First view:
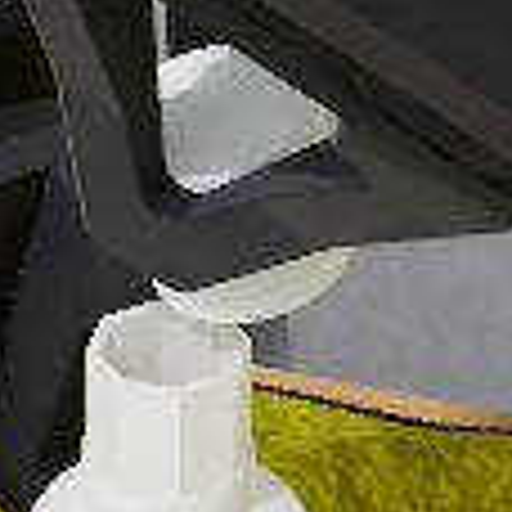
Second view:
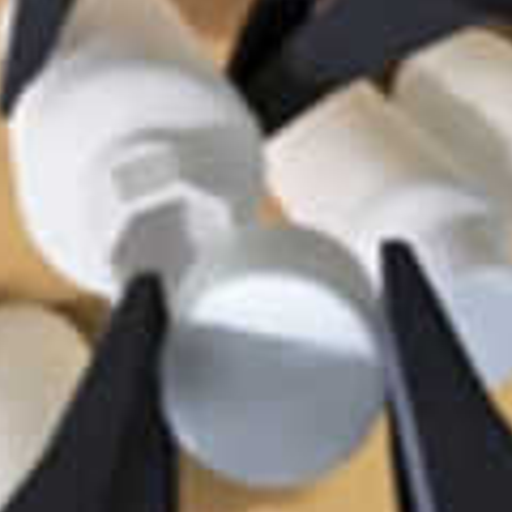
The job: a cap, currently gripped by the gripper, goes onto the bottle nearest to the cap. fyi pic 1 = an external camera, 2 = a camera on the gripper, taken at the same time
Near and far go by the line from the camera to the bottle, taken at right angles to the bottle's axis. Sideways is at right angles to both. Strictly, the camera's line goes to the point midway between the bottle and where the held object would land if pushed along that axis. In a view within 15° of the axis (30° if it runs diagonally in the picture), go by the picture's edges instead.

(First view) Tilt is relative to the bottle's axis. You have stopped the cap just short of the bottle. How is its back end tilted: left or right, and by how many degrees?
Left, 13°
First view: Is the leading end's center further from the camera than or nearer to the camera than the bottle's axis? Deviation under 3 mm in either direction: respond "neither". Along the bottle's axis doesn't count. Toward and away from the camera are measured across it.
Further
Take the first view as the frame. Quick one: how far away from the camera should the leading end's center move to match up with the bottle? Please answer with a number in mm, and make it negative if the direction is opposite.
-6.6
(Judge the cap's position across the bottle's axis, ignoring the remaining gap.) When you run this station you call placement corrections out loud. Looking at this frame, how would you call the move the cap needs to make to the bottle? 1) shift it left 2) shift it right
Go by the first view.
1
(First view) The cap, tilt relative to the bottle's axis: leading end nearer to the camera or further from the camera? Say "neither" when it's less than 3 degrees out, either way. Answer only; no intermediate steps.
Further
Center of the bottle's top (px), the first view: (168, 345)
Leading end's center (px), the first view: (253, 252)
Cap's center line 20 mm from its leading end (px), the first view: (216, 128)
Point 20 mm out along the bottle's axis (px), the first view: (168, 205)
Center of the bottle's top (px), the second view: (176, 260)
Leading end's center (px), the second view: (278, 319)
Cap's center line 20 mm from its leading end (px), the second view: (273, 377)
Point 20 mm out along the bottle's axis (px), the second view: (205, 326)
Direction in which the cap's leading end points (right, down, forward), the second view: [0.00, -0.37, 0.93]
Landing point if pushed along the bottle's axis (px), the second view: (262, 290)
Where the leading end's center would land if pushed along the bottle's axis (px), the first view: (253, 315)
